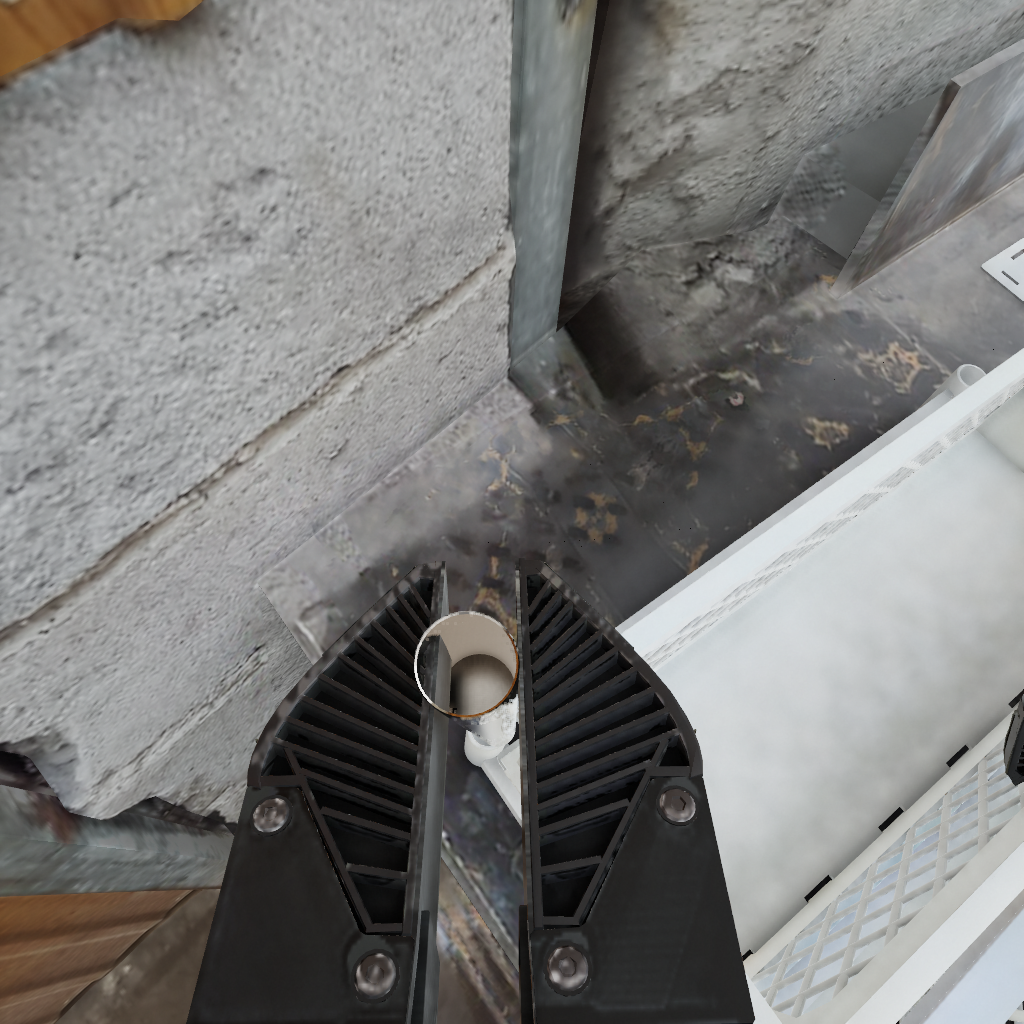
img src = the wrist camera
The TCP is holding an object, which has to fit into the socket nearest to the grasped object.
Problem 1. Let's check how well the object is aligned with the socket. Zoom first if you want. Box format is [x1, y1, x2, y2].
[450, 680, 560, 790]
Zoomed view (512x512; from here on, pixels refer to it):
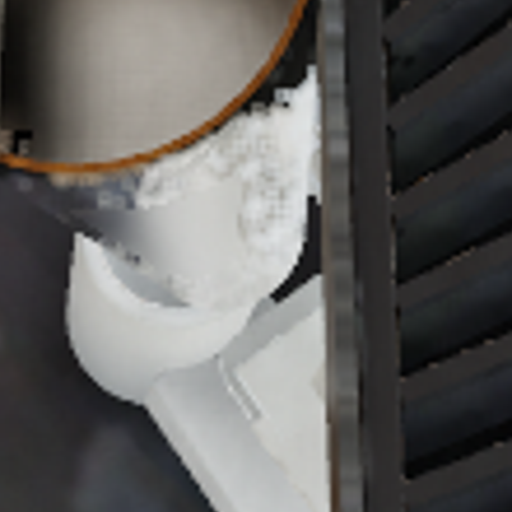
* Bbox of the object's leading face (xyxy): [138, 137, 304, 309]
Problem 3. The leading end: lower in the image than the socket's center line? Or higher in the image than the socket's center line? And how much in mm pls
Lower, 5.3 mm
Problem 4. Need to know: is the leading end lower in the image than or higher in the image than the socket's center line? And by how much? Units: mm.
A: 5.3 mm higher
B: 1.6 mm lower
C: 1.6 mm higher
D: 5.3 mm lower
D
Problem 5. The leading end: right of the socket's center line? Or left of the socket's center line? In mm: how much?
Right, 2.7 mm
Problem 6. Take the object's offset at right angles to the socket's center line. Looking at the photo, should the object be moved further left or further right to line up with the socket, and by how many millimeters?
Further left, 2.7 mm
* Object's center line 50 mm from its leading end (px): [209, 197]
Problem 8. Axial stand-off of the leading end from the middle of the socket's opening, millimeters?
Hard to tell from nearly end-on: probably 21 to 59 mm. A side view would help.
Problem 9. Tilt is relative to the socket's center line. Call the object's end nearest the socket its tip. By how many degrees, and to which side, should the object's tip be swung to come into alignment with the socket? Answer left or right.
4.4 degrees, left
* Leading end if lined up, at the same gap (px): [193, 165]
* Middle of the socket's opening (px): [178, 225]
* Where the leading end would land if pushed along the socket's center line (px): [204, 278]
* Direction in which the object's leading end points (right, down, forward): [0.00, 0.31, 0.95]
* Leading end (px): [221, 222]
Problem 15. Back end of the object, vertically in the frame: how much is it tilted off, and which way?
8.5°, down
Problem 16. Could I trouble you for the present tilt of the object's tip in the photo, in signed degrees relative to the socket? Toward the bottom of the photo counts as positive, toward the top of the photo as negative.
-8.5°
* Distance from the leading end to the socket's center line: 5.9 mm
